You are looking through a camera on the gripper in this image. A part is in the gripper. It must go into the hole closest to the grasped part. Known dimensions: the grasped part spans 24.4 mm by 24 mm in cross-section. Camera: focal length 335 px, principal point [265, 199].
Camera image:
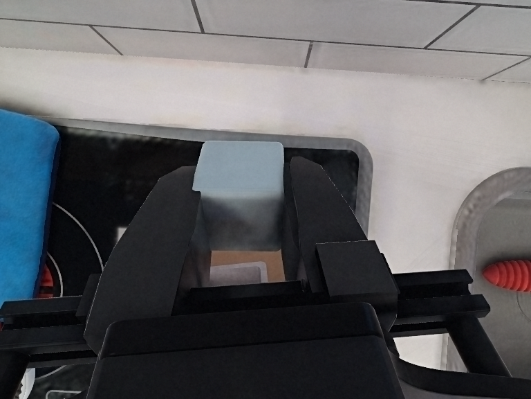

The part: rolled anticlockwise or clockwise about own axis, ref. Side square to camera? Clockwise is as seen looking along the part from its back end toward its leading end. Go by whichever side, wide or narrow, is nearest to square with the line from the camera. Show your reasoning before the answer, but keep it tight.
Across its leading end, its midline runs from [206, 222] to [280, 224]
Square to the camera, that would run from [206, 226] to [280, 221]
So it's rolled about 7° clockwise
Answer: clockwise

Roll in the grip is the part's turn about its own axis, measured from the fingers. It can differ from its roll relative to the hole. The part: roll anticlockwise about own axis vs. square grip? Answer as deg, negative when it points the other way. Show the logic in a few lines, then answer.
Across its leading end, its midline runs from [206, 222] to [280, 224]
Square in the fingers, that would run from [206, 225] to [280, 221]
So it's rolled about 6° clockwise
Answer: -6

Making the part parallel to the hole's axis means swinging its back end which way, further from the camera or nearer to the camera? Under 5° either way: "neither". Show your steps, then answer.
Leading end at [243, 223]
20 mm back along its center line: [240, 175]
If it were straight, that would be at [235, 168]
The difference has a component of 6.8 px nearer to the camera
At about 1.6 px/mm, that's 6.8 / 1.6 = 4.2 mm
Its back end leans asin(4.2 / 20) = 12° that way, so its leading end points further from the camera
Answer: further

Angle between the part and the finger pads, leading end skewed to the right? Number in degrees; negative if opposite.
0

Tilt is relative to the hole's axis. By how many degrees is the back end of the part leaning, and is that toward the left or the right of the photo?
2°, toward the right.

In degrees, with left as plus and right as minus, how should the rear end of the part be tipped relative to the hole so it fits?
+2°

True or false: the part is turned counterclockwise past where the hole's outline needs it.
False

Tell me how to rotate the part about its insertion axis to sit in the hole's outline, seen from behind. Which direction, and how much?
Counterclockwise, 5 degrees

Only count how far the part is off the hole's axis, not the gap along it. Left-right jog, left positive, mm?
10.7 mm

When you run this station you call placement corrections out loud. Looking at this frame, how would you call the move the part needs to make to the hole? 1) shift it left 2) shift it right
1

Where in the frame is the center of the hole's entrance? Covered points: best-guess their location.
[224, 295]

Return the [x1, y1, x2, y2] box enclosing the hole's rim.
[181, 265, 264, 331]

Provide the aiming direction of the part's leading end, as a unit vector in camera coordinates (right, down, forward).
[0.00, 0.72, 0.69]

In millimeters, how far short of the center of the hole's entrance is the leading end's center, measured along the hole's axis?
31.4 mm

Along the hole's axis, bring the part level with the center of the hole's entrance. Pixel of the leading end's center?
[253, 291]
